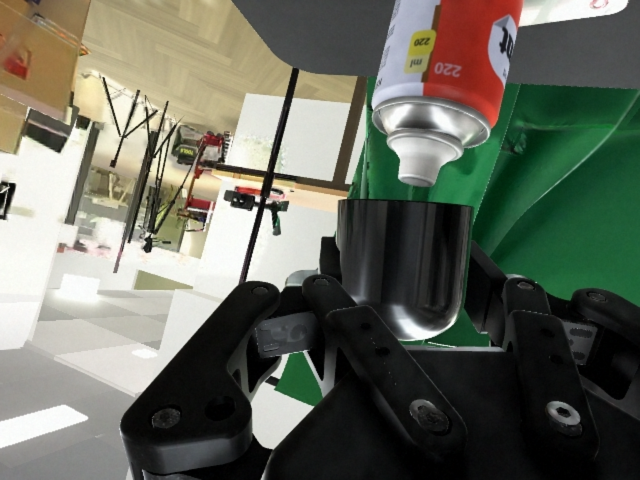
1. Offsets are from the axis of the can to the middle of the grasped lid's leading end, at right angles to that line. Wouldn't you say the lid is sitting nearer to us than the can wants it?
Yes
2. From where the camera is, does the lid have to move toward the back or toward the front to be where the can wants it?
back
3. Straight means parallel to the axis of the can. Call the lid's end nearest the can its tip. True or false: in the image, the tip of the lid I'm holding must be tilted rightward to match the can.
True
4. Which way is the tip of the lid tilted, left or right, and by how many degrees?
Left, 9 degrees
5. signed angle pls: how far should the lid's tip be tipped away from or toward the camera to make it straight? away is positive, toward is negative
+8°
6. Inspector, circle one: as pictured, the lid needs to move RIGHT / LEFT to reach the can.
Right
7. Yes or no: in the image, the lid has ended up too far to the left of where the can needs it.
Yes
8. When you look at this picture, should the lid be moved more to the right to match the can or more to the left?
right
